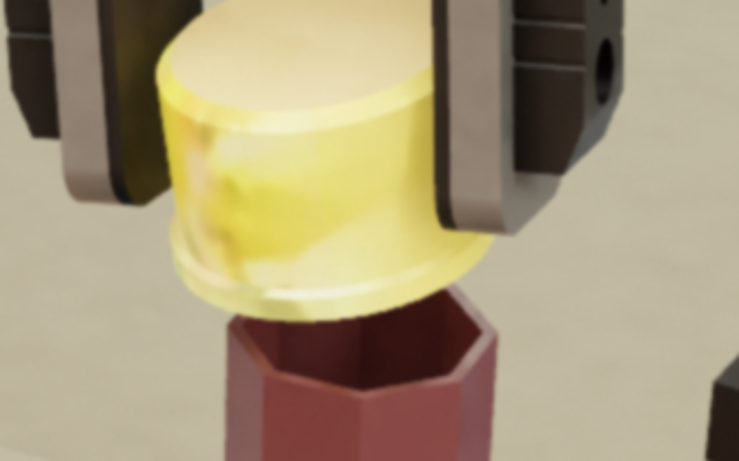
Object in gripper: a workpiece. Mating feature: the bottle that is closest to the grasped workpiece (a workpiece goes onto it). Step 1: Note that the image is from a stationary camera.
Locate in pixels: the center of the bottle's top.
(362, 327)
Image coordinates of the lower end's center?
(335, 237)
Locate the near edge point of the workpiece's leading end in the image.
(332, 327)
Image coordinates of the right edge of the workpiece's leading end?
(498, 223)
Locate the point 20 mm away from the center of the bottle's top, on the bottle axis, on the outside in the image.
(369, 154)
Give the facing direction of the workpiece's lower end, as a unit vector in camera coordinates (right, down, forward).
[0.10, 0.83, 0.55]
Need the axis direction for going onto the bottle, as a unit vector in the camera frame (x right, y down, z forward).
[-0.04, 0.86, 0.51]
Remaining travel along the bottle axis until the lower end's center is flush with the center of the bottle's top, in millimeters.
10 mm
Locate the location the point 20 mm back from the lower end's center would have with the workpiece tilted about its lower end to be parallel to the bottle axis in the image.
(341, 59)
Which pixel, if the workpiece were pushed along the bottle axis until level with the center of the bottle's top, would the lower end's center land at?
(332, 321)
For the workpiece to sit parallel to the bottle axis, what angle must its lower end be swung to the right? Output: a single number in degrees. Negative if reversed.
-9
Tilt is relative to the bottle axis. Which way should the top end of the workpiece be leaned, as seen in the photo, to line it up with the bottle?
Right
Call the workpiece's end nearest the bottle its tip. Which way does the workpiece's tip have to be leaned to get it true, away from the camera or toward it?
Toward
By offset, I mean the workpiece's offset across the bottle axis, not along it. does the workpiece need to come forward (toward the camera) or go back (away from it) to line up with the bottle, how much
forward, 1 mm
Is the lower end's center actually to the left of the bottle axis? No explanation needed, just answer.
Yes
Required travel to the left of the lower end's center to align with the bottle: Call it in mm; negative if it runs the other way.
-3
